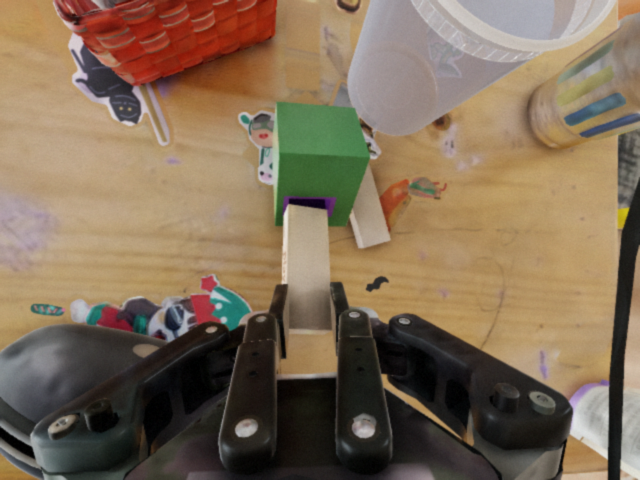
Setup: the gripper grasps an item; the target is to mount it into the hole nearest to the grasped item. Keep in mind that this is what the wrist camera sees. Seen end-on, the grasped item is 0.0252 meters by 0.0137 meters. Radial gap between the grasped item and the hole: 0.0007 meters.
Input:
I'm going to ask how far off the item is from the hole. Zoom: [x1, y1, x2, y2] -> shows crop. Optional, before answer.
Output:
[190, 160, 400, 370]
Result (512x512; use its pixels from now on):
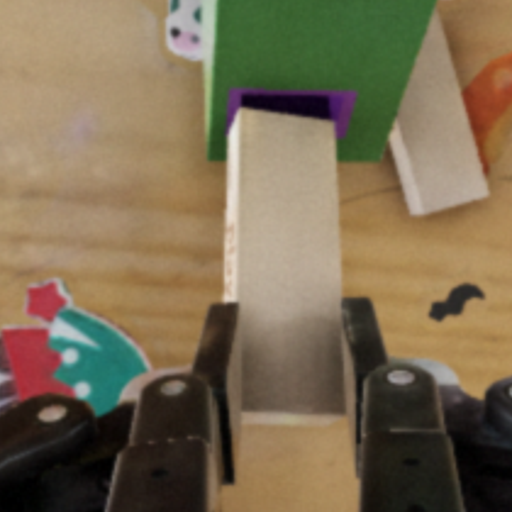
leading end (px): [281, 127]
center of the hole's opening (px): [290, 114]
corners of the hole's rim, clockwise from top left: [241, 93], [344, 96], [334, 133], [237, 132]
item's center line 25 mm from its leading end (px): [281, 214]
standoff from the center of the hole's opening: 4.3 mm
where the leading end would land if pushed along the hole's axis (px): [279, 115]

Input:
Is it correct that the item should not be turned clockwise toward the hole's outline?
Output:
Yes

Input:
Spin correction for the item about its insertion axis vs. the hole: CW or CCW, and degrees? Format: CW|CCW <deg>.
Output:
CCW 8.3

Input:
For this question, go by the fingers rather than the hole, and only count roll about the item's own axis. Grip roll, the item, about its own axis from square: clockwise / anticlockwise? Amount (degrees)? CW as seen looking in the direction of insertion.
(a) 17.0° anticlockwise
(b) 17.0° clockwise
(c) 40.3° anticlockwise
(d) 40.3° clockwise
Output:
b

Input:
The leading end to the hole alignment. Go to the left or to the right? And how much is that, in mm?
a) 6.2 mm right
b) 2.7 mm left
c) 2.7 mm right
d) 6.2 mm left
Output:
c

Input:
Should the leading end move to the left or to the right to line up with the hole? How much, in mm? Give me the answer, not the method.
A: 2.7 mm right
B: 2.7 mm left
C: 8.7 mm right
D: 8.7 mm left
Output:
A

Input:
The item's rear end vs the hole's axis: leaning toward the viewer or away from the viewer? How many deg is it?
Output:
8.7° away

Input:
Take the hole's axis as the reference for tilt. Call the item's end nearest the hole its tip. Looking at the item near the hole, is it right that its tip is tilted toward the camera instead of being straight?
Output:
Yes

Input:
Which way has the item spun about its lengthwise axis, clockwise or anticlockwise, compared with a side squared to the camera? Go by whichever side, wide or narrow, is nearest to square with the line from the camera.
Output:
clockwise

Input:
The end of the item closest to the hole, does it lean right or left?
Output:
It leans right.
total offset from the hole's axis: 2.8 mm
